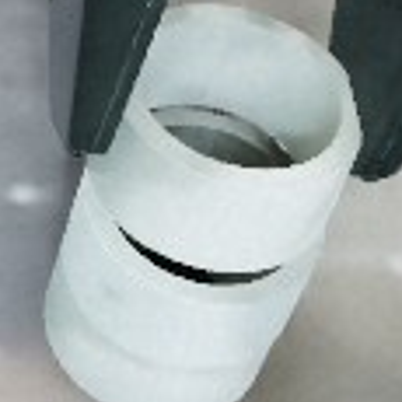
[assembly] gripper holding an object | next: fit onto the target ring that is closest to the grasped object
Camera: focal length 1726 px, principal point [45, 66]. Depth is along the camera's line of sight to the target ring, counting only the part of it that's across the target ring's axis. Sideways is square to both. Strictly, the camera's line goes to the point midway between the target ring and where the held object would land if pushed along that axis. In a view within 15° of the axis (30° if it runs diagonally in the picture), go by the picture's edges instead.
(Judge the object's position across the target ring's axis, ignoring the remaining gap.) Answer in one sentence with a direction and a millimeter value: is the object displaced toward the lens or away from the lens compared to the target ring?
It is displaced 1 mm away from the lens.
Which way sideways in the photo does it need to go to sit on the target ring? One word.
right
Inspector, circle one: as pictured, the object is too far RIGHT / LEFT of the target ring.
Left
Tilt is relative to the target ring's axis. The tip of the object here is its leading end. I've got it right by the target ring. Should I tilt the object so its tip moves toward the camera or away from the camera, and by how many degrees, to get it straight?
Tip away from the camera, 4°
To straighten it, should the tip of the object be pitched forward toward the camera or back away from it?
The tip should be pitched back away from the camera.
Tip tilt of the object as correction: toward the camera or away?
As correction, the tip should be tilted 4° away from the camera.
